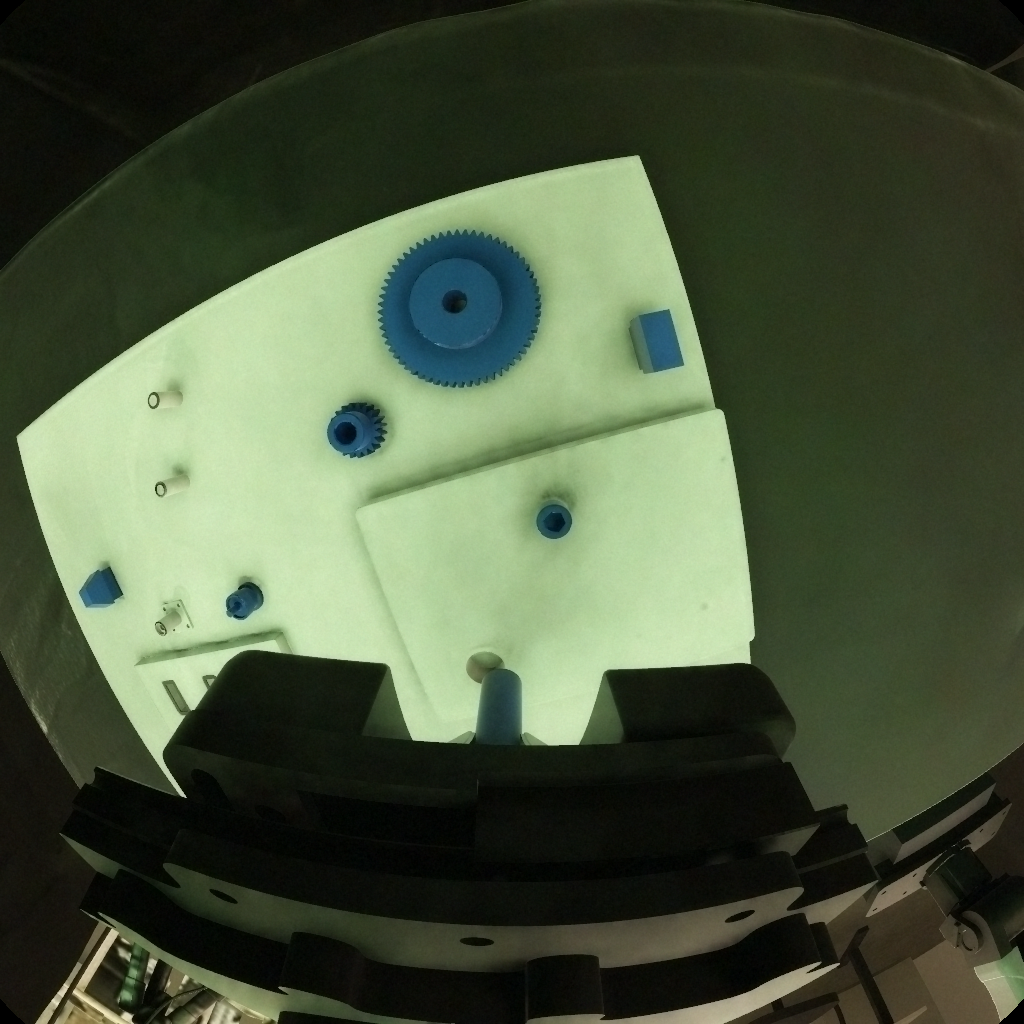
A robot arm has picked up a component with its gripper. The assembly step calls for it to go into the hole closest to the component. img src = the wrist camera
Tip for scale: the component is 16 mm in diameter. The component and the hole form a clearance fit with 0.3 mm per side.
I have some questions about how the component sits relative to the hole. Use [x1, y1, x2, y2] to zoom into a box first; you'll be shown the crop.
[450, 600, 620, 770]
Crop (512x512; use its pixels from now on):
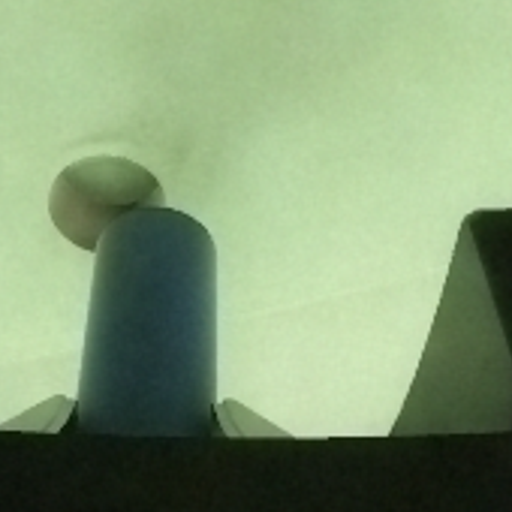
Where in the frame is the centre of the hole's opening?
(106, 205)
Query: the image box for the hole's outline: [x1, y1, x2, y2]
[48, 155, 165, 253]
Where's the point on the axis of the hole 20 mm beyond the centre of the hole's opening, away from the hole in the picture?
(96, 285)
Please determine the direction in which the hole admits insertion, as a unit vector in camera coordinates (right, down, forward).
[0.02, -0.24, 0.97]
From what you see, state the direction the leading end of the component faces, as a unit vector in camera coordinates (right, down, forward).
[0.02, -0.22, 0.97]
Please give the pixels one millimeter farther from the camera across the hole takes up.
5.8
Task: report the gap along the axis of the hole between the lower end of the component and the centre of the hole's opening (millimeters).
17 mm
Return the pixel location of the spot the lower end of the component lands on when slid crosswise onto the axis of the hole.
(98, 273)
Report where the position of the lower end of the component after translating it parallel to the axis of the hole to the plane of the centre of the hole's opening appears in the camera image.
(160, 188)
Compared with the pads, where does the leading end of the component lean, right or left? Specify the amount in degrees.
Right, 1 degree
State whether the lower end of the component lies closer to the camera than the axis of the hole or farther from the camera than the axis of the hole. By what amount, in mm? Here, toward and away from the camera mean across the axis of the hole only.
Closer, 4 mm
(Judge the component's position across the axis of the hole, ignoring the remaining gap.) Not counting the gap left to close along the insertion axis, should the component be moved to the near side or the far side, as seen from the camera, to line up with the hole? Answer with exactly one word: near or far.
far
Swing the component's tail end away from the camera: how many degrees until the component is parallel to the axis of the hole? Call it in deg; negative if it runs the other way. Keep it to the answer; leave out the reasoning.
+1
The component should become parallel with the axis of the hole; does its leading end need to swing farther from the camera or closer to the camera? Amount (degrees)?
Closer, 1 degree
